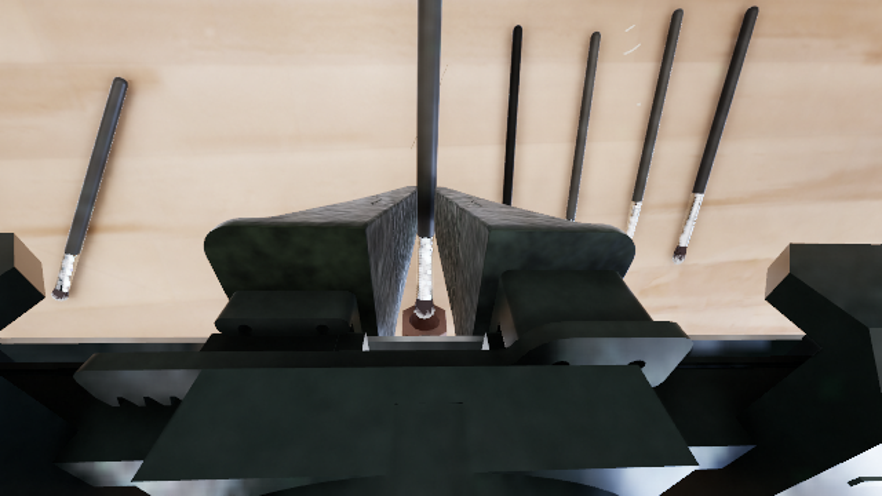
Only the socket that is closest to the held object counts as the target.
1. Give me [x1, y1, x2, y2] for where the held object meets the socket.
[380, 220, 520, 360]
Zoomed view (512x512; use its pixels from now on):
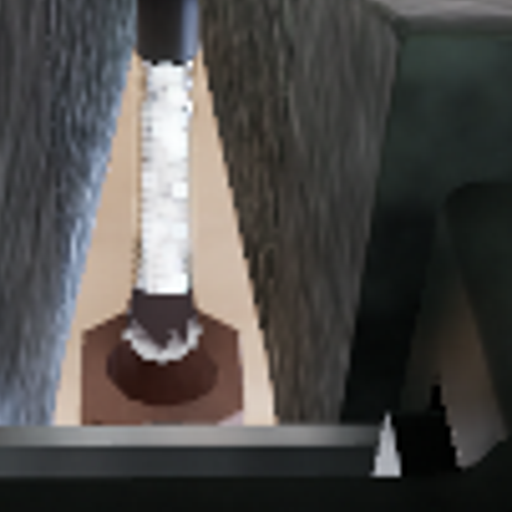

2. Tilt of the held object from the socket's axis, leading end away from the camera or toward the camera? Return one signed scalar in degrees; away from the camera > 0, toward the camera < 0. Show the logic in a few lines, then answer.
Leading end at [162, 358]
50 mm back along its center line: [167, 70]
If it were straight, that would be at [164, 117]
The difference has a component of 51.7 px away from the camera
At about 6.19 px/mm, that's 51.7 / 6.19 = 8.4 mm
Its rear end leans asin(8.4 / 50) = 10° that way, so its leading end points toward the camera
Answer: -10

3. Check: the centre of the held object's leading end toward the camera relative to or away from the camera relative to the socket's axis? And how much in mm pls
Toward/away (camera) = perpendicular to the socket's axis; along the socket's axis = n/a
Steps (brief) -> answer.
Leading end at [162, 358], socket at [162, 369]
Gap along the axis ≈ 2.0 mm
Pushed straight in, it lands at [162, 366]
Its miss has a component of 3.5 px away from the camera
Scale that way ≈ 6.09 px/mm
Offset = 3.5 / 6.09 = 0.6 mm
Answer: Away, 0.6 mm

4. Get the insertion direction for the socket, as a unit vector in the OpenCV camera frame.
[-0.04, 0.70, 0.71]

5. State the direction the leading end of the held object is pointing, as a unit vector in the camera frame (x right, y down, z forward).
[-0.04, 0.81, 0.59]

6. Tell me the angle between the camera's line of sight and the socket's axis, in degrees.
31°

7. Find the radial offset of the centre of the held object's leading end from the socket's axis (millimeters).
0.6 mm
